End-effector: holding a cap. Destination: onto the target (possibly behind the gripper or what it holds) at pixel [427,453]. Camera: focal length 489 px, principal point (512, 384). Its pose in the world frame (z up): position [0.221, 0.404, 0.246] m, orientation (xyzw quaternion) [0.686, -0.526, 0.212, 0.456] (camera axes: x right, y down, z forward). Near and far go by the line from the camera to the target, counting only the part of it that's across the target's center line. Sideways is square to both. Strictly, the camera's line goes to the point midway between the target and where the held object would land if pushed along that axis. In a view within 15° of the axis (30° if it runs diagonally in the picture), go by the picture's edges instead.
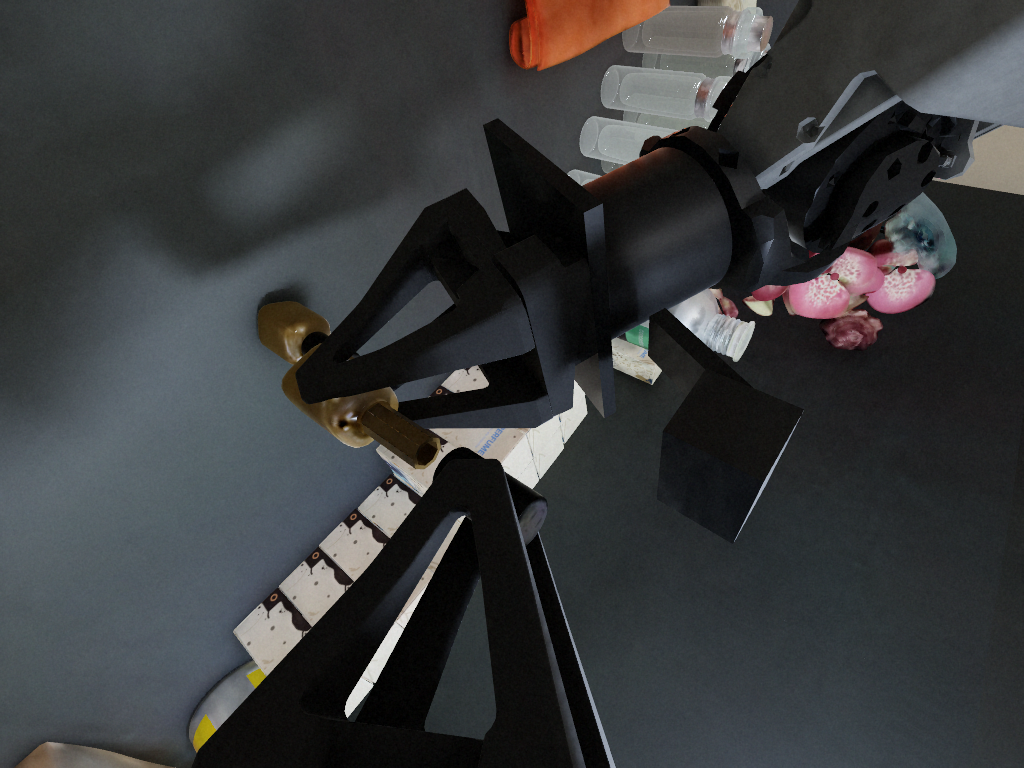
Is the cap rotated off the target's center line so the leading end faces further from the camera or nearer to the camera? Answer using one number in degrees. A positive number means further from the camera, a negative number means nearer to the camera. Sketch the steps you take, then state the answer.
If it were straight, the cap would be seen about 60° from end-on
It's seen about 56° from end-on
Its tail end leans 60 - 56 = 4° nearer to the camera, so its leading end points further from the camera
Final answer: 4
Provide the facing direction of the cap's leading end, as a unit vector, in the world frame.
[-0.02, -0.05, -1.00]
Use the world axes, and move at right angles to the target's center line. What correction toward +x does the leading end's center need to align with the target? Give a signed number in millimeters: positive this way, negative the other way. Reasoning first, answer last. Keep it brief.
Move toward the bottom of the picture ≈ 0.0 mm, along [-0.89, 0.45, 0.00]
Move further from the camera ≈ 6.7 mm, along [-0.45, -0.89, 0.00]
x: 0.0 × -0.89 + 6.7 × -0.45 = -3.0 mm
Final answer: -3.0
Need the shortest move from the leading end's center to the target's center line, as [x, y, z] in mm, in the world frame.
[-3.0, -6.0, 0.0]
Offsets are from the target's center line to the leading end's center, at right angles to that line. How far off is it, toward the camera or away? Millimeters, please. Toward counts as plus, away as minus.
+6.7 mm
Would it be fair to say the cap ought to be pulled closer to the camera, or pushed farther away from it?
pushed
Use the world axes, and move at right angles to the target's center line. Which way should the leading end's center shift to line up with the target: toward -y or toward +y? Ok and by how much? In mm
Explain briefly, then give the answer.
Move toward the bottom of the picture ≈ 0.0 mm, along [-0.89, 0.45, 0.00]
Move further from the camera ≈ 6.7 mm, along [-0.45, -0.89, 0.00]
y: 0.0 × 0.45 + 6.7 × -0.89 = -6.0 mm
Final answer: 6.0 mm -y
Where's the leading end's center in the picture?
(451, 470)
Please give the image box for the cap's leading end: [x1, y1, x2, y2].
[430, 445, 471, 494]
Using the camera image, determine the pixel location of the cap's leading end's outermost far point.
(463, 478)
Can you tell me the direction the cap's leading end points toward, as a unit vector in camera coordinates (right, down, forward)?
[-0.75, -0.38, 0.54]
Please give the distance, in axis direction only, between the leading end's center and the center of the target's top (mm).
14.6
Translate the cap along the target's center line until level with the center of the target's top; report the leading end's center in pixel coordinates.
(417, 446)
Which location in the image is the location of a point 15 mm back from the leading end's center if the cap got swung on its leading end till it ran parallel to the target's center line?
(490, 497)
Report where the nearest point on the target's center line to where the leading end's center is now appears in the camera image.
(460, 476)
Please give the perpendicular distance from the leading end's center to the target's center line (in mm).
6.7
